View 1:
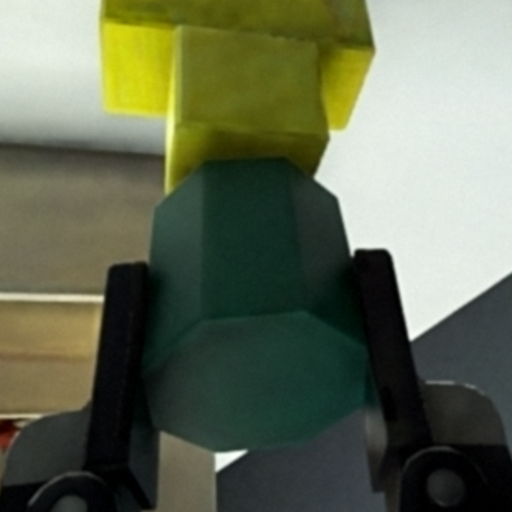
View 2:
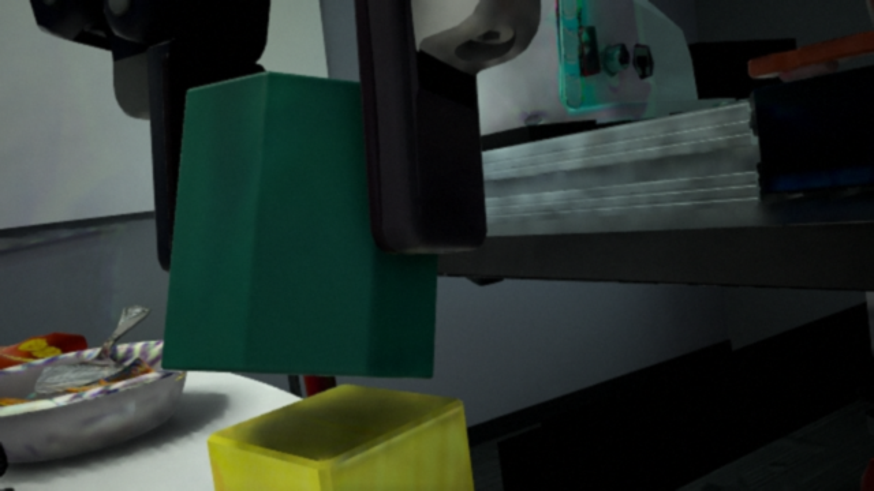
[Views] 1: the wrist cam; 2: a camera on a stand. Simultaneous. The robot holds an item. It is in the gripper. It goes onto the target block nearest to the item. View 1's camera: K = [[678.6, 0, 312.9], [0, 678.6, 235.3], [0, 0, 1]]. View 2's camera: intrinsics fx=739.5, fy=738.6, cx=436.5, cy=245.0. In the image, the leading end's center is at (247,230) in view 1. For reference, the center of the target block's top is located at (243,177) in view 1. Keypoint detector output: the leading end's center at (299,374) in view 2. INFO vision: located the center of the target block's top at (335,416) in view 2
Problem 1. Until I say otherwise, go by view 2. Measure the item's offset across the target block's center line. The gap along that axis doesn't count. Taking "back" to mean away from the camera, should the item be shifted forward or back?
back

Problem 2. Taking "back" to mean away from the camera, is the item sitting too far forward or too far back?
too far forward

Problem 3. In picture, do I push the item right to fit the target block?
Yes

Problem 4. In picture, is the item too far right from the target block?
No

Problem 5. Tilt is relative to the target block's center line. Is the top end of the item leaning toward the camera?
No
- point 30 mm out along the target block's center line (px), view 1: (250,309)
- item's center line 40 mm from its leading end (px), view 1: (257,388)
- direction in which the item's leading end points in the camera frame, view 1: [-0.11, -0.66, 0.75]
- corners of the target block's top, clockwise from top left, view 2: (200,435), (344,381), (469,397), (321,466)
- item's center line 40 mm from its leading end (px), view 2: (316,120)
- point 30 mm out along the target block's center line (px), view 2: (307,229)
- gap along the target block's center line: 8.8 mm
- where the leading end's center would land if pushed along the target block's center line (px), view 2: (308,431)
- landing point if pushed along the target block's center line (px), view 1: (245,196)

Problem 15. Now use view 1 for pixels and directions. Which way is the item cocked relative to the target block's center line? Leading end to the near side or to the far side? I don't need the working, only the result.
far side

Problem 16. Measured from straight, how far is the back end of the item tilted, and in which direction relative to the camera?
17.5°, toward the camera
